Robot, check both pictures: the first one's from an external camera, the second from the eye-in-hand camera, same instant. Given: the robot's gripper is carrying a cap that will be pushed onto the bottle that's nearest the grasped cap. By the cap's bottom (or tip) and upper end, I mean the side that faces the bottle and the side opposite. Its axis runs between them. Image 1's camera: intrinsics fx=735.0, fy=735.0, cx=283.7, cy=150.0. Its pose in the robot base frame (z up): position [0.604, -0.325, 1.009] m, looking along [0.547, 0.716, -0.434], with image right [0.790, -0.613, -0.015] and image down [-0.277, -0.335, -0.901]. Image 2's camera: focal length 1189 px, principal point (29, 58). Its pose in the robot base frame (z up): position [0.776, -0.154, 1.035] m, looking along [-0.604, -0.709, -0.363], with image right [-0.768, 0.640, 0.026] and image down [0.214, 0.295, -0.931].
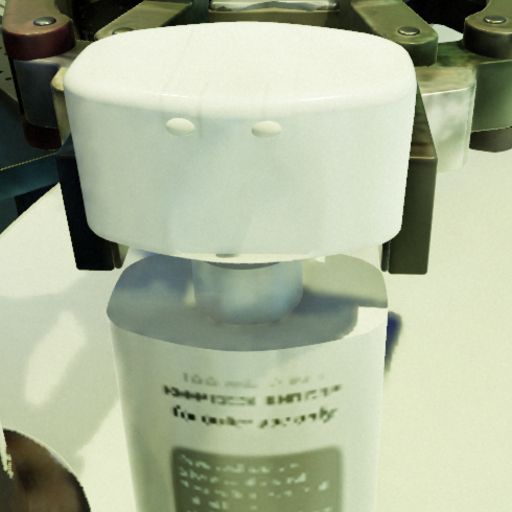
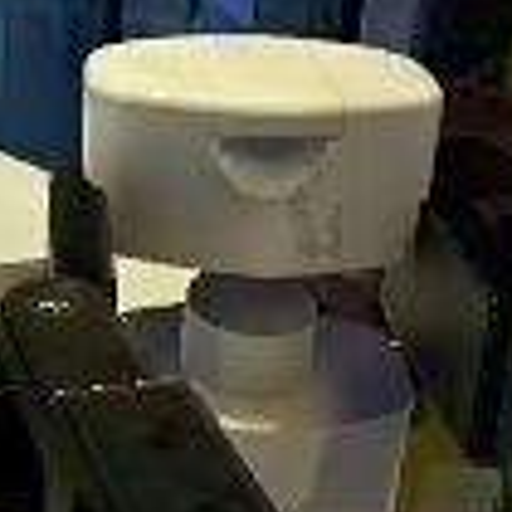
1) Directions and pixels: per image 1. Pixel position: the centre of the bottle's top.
(246, 237)
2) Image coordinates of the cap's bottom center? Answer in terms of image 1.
(246, 202)
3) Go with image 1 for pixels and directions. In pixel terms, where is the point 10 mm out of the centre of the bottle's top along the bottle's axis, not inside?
(244, 182)
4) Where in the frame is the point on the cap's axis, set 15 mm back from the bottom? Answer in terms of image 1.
(242, 111)
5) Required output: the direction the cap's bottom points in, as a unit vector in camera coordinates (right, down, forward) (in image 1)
[0.01, 0.88, 0.48]
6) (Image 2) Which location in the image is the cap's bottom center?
(247, 224)
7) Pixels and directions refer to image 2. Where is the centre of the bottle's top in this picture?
(251, 297)
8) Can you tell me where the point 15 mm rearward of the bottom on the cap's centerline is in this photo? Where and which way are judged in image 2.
(255, 124)
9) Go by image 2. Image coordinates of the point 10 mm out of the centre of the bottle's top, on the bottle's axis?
(258, 234)
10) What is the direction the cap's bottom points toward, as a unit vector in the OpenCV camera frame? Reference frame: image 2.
[-0.02, 0.95, 0.31]
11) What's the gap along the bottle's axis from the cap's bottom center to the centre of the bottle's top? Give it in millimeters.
9.1 mm
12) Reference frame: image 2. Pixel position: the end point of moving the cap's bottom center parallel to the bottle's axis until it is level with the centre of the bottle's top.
(241, 280)
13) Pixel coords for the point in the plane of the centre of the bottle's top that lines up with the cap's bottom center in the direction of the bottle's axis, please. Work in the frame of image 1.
(248, 253)
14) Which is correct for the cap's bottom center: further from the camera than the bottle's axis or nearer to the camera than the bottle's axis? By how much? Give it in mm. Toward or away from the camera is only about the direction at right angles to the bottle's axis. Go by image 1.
4.4 mm nearer
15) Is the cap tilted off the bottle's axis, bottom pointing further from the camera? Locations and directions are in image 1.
Yes
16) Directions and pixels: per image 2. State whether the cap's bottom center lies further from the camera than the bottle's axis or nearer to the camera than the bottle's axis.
Further
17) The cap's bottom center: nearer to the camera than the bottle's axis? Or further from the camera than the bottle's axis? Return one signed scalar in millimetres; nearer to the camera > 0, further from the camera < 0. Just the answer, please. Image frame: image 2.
-4.1
